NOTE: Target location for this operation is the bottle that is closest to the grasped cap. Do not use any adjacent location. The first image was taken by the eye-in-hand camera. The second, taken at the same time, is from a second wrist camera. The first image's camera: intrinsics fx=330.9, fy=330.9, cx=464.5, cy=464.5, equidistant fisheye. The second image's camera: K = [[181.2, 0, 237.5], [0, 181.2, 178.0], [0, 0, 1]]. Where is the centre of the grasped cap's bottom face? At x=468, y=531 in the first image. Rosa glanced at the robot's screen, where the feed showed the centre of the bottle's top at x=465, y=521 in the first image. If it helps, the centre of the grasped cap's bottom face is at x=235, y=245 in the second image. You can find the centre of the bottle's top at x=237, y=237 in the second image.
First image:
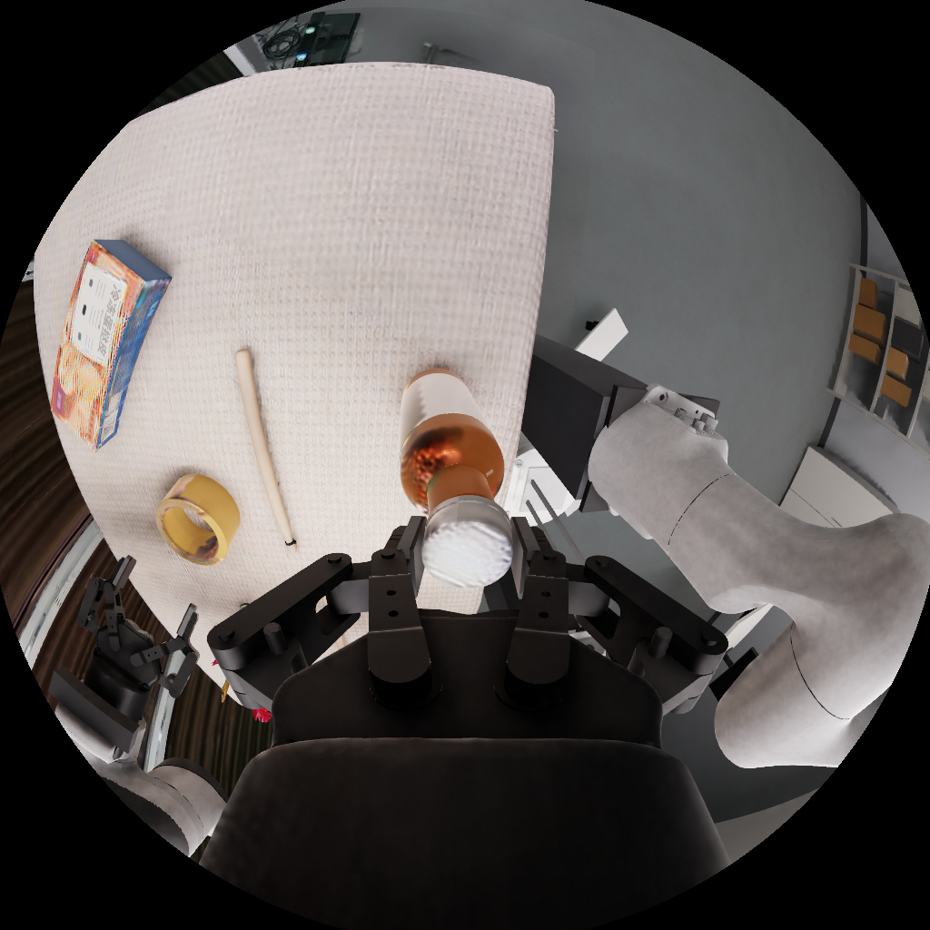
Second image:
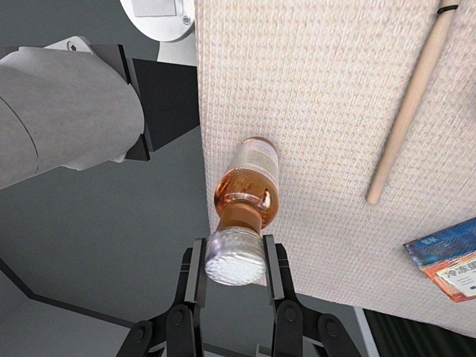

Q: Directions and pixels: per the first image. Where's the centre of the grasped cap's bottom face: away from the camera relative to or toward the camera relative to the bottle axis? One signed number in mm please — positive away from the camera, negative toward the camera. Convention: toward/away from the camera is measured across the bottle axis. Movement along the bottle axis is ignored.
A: 0.0
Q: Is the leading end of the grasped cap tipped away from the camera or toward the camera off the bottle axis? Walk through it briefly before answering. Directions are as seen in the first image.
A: Leading end at x=468, y=531
10 mm back along its center line: x=468, y=545
If it were straight, that would be at x=473, y=546
The difference has a component of 2.2 px toward the camera
At about 1.53 px/mm, that's 2.2 / 1.53 = 1.4 mm
Its tail end leans asin(1.4 / 10) = 8° that way, so its leading end points away from the camera
Answer: away
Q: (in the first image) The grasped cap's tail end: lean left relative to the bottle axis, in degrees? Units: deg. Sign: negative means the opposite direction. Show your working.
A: Leading end at x=468, y=531
10 mm back along its center line: x=468, y=545
If it were straight, that would be at x=473, y=546
The difference has a component of 3.9 px left
At about 2.24 px/mm, that's 3.9 / 2.24 = 1.7 mm
Its tail end leans asin(1.7 / 10) = 10° that way, so its leading end points right
Answer: 10
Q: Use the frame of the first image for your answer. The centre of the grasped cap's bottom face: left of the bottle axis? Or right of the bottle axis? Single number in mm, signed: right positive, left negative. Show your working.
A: Leading end at x=468, y=531, bottle at x=465, y=521
Gap along the axis ≈ 7.7 mm
Pushed straight on, it lands at x=465, y=521
Its miss has a component of 0.0 px left
Scale that way ≈ 2.05 px/mm
Offset = 0.0 / 2.05 = 0.0 mm
Answer: 0.0
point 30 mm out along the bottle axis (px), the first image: x=479, y=566
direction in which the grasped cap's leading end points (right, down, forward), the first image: [0.01, -0.43, 0.90]
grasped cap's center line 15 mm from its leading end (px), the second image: x=234, y=265
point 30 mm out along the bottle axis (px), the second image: x=227, y=273
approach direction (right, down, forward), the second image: [0.21, -0.48, 0.85]
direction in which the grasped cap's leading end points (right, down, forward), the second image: [0.00, -0.56, 0.83]
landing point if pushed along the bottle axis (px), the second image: x=237, y=237
